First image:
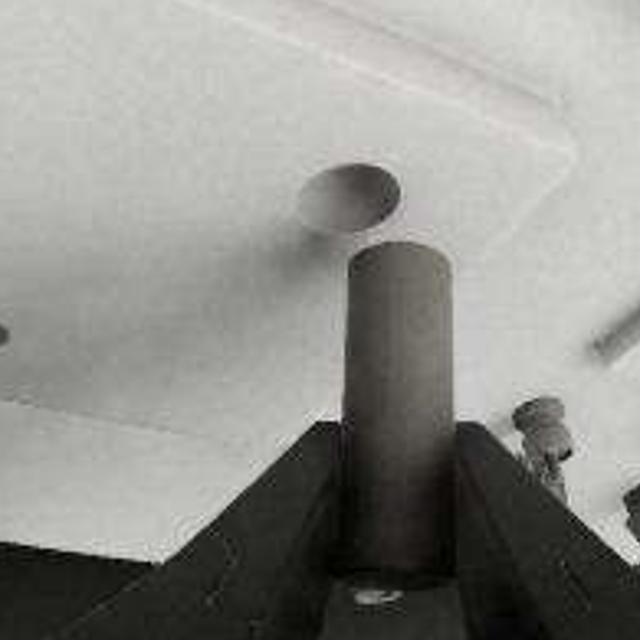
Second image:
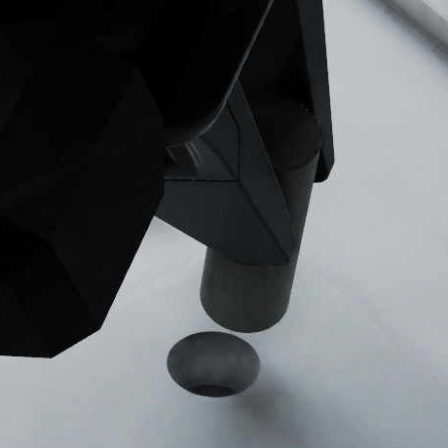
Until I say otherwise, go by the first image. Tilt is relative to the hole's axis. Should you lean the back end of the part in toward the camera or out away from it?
toward

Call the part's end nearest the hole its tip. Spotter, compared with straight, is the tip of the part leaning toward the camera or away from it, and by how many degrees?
Toward the camera, 6°

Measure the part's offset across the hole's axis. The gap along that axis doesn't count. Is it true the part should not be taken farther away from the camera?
Yes

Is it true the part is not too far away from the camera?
No

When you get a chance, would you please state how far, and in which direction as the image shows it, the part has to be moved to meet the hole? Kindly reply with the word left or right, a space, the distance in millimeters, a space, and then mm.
left 5.7 mm

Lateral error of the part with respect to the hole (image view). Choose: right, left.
Right

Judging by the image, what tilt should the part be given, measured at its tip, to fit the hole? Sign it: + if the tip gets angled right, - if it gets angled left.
-11°

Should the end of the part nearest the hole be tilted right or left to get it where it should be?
left

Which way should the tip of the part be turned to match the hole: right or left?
Left
